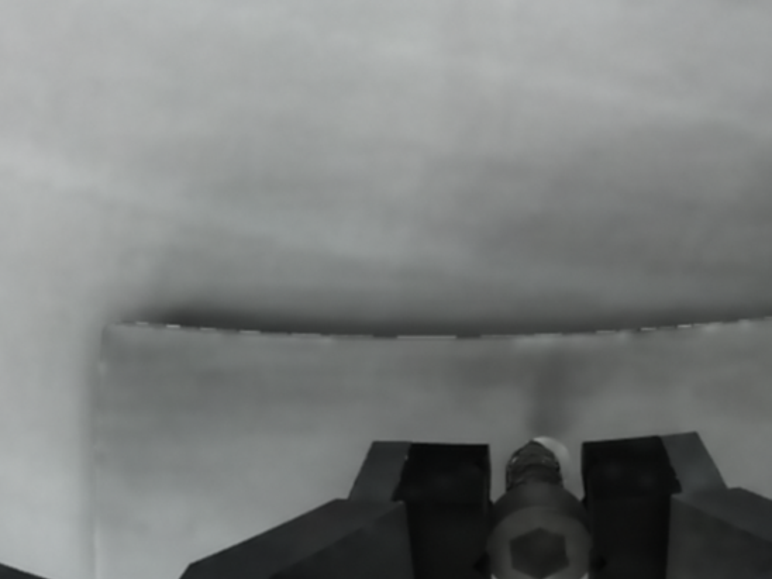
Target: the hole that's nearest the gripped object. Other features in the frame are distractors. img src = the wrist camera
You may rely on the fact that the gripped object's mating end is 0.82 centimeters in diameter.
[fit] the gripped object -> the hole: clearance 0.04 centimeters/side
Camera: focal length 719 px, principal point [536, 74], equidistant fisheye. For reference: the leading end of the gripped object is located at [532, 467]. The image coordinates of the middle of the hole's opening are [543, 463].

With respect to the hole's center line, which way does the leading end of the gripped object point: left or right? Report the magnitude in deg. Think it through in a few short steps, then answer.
Leading end at [532, 467]
20 mm back along its center line: [537, 524]
If it were straight, that would be at [563, 470]
The difference has a component of 23.7 px left
At about 7.75 px/mm, that's 23.7 / 7.75 = 3.1 mm
Its tail end leans asin(3.1 / 20) = 9° that way, so its leading end points right
Answer: right, 9°
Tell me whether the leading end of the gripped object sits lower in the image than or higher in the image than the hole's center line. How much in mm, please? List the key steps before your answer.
Leading end at [532, 467], hole at [543, 463]
Gap along the axis ≈ 8.9 mm
Pushed straight in, it lands at [522, 466]
Its miss has a component of 2.9 px down in the image
Scale that way ≈ 5.8 px/mm
Offset = 2.9 / 5.8 = 0.5 mm
Answer: lower, 0.5 mm
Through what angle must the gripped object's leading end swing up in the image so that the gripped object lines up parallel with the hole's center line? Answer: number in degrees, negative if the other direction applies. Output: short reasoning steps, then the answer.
Leading end at [532, 467]
20 mm back along its center line: [537, 524]
If it were straight, that would be at [563, 470]
The difference has a component of 53.6 px down in the image
At about 7.48 px/mm, that's 53.6 / 7.48 = 7.2 mm
Its tail end leans asin(7.2 / 20) = 21° that way, so its leading end points up in the image
Answer: -21
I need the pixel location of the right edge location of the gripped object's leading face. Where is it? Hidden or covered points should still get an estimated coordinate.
[560, 469]
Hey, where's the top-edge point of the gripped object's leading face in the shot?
[533, 443]
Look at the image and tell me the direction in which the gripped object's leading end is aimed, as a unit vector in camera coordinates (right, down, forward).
[-0.03, 0.16, 0.99]
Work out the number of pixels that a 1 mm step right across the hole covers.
5.9
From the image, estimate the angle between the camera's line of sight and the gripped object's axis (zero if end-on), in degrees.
22°
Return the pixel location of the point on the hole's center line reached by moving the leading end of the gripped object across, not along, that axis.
[555, 464]
